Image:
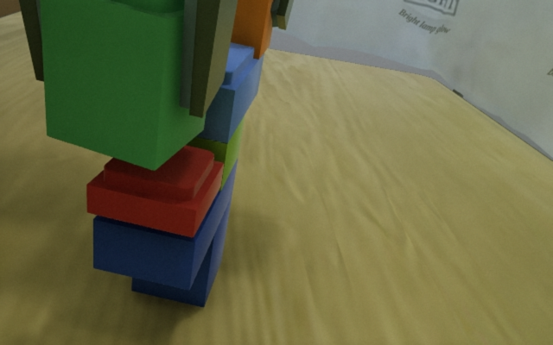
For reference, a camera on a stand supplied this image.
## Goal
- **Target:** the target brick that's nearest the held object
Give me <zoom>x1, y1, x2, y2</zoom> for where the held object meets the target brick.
<zoom>0, 0, 290, 290</zoom>
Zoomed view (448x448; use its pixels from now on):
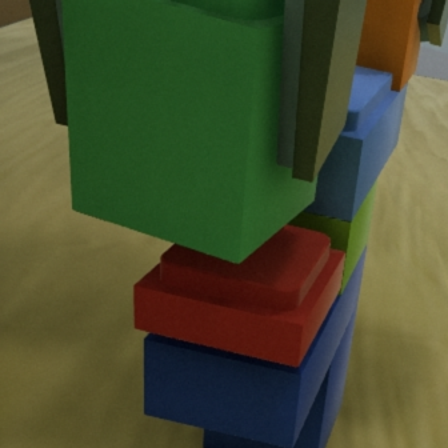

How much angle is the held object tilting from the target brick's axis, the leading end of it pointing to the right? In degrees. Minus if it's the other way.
-1

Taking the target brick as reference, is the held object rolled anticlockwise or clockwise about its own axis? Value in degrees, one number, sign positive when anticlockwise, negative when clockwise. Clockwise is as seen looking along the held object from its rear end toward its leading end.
-7

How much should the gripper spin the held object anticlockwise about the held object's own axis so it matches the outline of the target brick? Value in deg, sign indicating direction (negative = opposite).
7

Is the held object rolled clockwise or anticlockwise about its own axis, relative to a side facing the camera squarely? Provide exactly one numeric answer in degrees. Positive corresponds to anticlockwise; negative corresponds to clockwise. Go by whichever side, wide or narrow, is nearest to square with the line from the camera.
-30

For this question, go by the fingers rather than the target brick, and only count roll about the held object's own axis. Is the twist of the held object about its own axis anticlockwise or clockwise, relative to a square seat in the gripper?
clockwise

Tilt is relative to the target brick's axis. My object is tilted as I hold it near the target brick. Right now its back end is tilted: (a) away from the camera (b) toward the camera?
b

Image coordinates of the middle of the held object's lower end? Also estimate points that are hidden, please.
[204, 205]

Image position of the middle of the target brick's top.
[251, 245]

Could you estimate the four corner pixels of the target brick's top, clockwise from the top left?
[152, 259], [214, 206], [335, 234], [296, 293]

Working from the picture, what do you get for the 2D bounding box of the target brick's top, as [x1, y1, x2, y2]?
[152, 206, 335, 293]

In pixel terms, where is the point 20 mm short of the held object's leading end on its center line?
[209, 103]

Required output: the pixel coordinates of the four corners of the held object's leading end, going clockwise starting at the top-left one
[71, 210], [177, 158], [314, 200], [238, 265]

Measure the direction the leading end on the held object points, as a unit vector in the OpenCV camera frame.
[-0.20, 0.86, 0.47]

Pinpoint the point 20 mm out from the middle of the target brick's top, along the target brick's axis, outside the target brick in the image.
[259, 149]

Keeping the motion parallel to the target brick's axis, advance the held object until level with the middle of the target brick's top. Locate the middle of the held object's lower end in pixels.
[202, 239]

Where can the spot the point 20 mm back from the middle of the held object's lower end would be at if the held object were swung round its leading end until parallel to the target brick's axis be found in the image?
[208, 102]
